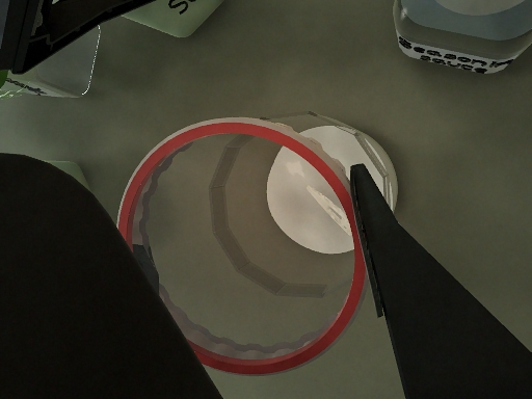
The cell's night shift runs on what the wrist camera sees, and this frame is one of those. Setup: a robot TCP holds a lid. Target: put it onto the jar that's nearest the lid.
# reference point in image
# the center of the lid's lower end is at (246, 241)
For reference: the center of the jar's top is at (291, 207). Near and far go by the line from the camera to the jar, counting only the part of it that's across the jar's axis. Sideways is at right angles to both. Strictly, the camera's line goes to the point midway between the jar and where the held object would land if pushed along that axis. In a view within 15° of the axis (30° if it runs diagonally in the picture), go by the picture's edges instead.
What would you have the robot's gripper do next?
Tilt the lid's tail end 5° up in the image and 5° away from the camera, pivoting on its leading end. Move the lid 4.1 mm up in the image and 11.1 mm towards the camera. Then push it straight on.
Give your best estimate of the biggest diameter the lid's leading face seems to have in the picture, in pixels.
242
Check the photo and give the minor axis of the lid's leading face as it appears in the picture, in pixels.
224
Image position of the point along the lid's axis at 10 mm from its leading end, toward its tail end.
(238, 249)
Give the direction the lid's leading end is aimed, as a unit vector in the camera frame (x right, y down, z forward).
[0.25, -0.16, 0.96]
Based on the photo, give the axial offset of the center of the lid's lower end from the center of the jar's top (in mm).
28.8
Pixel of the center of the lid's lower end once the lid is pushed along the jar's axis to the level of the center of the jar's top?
(273, 226)
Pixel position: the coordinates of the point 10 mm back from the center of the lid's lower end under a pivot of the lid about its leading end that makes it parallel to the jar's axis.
(234, 247)
